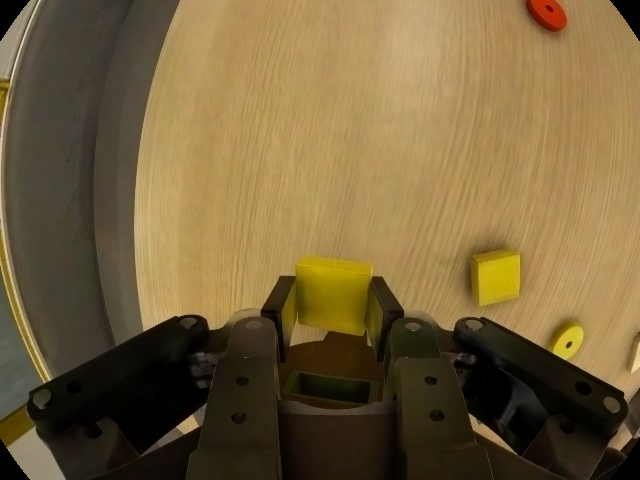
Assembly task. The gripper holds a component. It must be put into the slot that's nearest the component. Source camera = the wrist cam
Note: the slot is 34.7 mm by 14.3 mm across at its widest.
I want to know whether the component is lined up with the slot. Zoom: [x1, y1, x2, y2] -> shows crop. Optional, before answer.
[200, 230, 410, 440]
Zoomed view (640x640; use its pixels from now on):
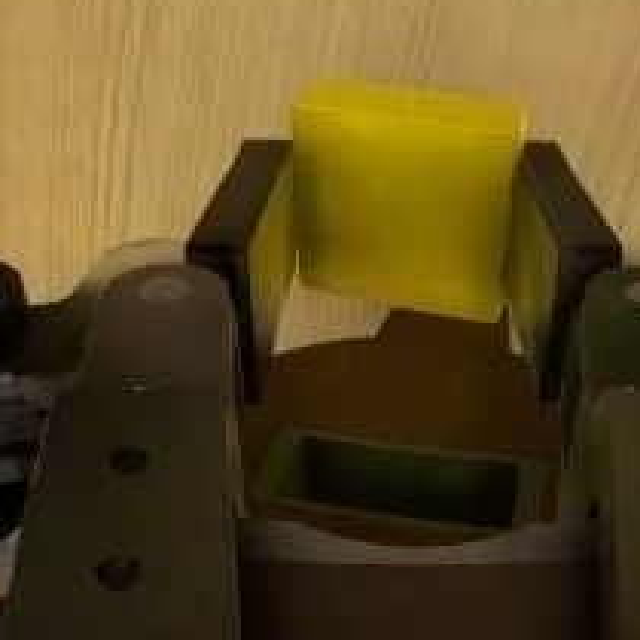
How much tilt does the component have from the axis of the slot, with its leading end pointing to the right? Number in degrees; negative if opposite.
-1
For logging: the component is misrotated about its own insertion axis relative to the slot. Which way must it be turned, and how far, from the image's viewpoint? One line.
counterclockwise 4 degrees
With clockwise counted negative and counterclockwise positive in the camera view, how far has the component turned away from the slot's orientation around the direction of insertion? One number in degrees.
-4°
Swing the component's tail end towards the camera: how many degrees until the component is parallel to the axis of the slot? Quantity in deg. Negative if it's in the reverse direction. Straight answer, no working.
-7
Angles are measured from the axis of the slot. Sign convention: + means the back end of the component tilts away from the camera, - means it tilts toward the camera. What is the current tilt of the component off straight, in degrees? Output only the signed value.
-7
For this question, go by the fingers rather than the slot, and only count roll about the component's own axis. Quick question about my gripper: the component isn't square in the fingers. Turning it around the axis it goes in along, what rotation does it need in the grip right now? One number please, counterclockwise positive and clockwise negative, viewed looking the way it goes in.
16°
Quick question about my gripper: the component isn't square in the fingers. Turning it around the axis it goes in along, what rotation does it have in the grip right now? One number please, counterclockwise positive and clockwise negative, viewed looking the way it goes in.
-16°
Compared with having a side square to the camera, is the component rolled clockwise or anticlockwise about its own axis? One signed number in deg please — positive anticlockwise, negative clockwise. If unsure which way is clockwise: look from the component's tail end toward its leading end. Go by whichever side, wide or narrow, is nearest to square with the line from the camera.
-15
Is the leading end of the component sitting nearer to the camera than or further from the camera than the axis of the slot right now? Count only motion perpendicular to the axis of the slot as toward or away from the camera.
Further
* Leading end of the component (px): [404, 288]
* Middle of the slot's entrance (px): [400, 482]
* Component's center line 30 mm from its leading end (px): [409, 116]
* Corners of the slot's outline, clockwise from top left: [302, 434], [521, 464], [512, 530], [273, 493]
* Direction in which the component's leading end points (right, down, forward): [0.00, 0.94, 0.33]
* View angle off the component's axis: 52 degrees
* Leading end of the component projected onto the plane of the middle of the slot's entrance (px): [402, 401]
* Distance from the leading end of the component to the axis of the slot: 19.9 mm
